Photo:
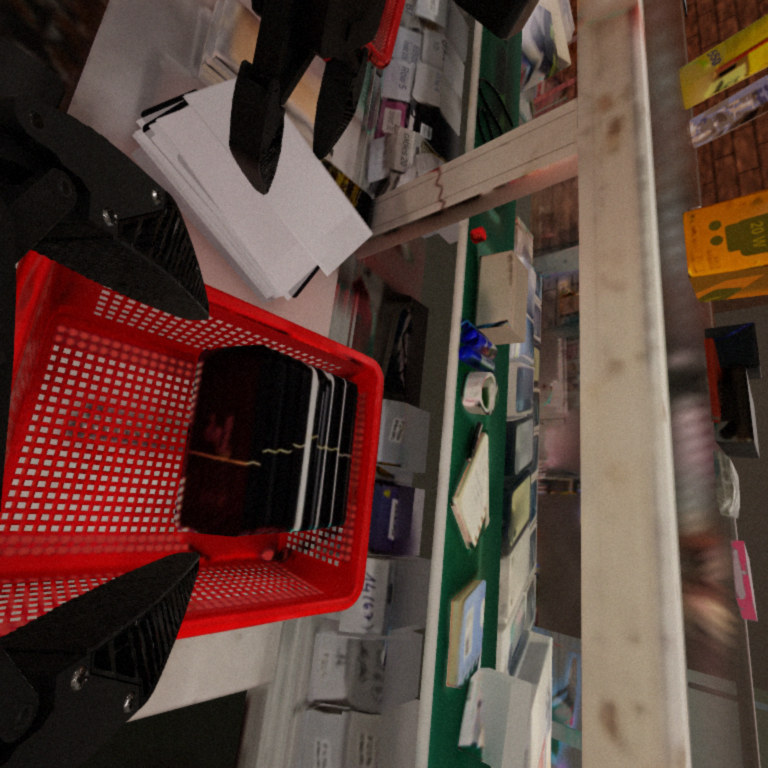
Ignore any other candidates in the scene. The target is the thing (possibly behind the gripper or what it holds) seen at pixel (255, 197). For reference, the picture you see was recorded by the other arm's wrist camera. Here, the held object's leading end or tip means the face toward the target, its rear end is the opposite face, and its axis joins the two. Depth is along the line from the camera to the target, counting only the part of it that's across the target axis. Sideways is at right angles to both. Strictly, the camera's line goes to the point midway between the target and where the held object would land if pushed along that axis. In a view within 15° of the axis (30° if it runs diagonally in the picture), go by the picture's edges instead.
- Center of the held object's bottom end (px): [290, 175]
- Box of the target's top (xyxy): [155, 91, 328, 296]
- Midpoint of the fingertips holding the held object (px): [288, 187]
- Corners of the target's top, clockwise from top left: [155, 118], [227, 91], [328, 254], [283, 296]
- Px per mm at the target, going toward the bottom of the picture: 1.2
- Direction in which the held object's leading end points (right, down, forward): [-0.65, 0.22, 0.72]
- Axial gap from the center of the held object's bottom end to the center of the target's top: 49.1 mm
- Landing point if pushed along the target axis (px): [260, 195]
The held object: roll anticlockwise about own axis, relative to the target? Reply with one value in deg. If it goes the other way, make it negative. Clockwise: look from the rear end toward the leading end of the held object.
-1
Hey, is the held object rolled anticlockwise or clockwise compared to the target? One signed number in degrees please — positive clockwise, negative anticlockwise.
+1
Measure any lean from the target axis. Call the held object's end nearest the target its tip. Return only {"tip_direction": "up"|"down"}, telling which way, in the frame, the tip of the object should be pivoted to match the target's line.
{"tip_direction": "up"}
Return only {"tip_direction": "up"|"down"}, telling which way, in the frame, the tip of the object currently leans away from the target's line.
{"tip_direction": "down"}
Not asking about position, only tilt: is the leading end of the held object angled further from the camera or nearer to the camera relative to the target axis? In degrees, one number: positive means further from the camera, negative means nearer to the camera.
0
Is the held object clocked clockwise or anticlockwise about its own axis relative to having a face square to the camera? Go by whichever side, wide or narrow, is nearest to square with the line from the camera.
Clockwise
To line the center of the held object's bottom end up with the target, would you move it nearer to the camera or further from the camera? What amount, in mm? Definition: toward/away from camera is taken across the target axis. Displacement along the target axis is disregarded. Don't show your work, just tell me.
Nearer, 6.1 mm
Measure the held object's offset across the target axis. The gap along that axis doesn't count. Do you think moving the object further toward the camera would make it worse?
No
